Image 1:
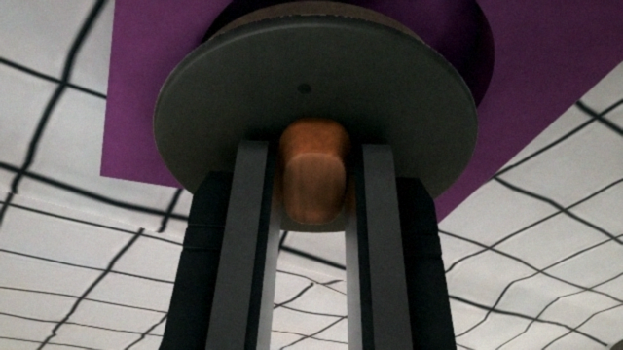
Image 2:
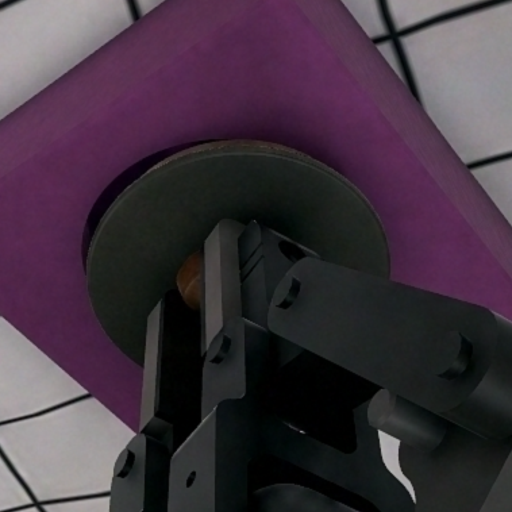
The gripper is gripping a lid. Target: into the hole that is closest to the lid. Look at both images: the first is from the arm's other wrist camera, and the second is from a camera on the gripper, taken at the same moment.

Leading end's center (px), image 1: (315, 110)
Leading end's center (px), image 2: (234, 248)
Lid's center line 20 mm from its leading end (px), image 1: (314, 190)
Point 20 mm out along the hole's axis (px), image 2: (222, 323)
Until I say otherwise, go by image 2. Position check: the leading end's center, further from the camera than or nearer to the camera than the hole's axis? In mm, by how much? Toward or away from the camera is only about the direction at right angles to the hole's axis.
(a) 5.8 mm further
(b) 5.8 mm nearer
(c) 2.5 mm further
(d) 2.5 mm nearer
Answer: b
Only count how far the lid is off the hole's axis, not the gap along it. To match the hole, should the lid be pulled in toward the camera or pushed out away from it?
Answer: Pushed out
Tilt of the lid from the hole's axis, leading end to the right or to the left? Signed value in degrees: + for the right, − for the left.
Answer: -3.0
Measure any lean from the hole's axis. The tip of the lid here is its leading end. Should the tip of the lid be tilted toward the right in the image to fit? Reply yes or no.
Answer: yes
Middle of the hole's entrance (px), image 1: (343, 94)
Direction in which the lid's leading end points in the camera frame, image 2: [0.05, -0.61, 0.79]
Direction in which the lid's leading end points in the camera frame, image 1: [0.02, -0.80, 0.60]
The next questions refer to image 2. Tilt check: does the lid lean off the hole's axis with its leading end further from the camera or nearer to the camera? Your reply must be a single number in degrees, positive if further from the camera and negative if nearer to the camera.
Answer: 3.9
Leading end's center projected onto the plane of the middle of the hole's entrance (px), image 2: (234, 238)
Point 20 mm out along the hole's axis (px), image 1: (355, 171)
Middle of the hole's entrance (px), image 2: (223, 259)
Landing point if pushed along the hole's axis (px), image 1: (314, 99)
